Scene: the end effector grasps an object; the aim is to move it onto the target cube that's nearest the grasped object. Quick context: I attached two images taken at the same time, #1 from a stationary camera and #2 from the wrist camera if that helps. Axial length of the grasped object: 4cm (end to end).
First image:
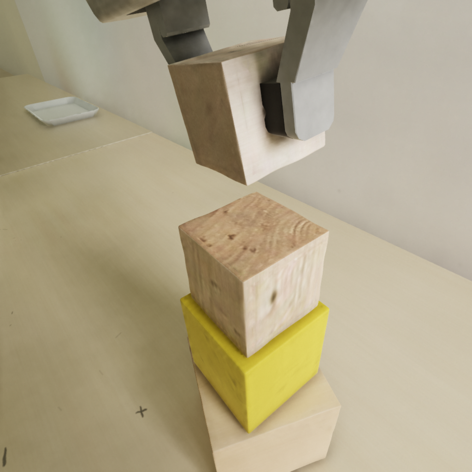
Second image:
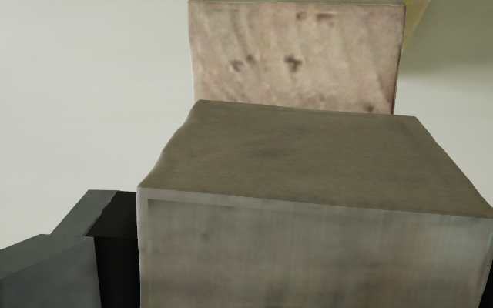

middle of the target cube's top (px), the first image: (251, 227)
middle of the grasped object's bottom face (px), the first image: (257, 155)
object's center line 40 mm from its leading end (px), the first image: (238, 49)
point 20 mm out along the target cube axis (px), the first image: (250, 189)
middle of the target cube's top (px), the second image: (289, 107)
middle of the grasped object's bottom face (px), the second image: (295, 205)
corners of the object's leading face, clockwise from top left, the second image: (197, 98), (416, 115), (381, 300), (192, 281)
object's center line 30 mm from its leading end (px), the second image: (297, 299)
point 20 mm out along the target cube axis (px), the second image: (277, 141)
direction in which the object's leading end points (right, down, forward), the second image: [0.08, -0.35, 0.93]
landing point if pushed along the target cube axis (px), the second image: (309, 141)
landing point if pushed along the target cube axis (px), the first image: (258, 216)

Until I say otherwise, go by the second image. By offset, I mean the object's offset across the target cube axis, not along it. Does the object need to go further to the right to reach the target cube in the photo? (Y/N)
N

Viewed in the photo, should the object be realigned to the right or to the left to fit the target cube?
Left

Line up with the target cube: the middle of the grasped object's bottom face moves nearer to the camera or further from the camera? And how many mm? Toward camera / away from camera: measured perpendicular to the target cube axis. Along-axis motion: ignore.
nearer, 7 mm

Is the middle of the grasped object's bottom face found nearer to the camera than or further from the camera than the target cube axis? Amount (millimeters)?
further, 7 mm

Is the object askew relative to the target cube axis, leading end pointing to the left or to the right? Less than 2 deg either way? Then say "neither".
left

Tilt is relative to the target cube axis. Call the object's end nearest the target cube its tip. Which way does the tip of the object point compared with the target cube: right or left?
Left

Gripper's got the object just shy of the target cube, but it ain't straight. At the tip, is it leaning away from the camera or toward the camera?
Away

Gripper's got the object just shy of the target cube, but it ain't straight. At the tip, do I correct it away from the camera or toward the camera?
Toward

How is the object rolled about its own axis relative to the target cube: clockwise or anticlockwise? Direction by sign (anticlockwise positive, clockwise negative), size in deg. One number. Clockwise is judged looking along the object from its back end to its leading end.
-4

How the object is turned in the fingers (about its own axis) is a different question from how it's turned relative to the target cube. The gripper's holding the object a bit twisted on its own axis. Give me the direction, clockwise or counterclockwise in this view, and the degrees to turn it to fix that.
Counterclockwise, 3°

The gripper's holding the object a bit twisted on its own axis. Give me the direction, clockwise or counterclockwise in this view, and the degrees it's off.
Clockwise, 3°

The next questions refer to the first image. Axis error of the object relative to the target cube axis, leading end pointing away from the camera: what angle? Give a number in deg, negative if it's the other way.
-2

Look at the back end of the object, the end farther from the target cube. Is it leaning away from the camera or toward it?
Away
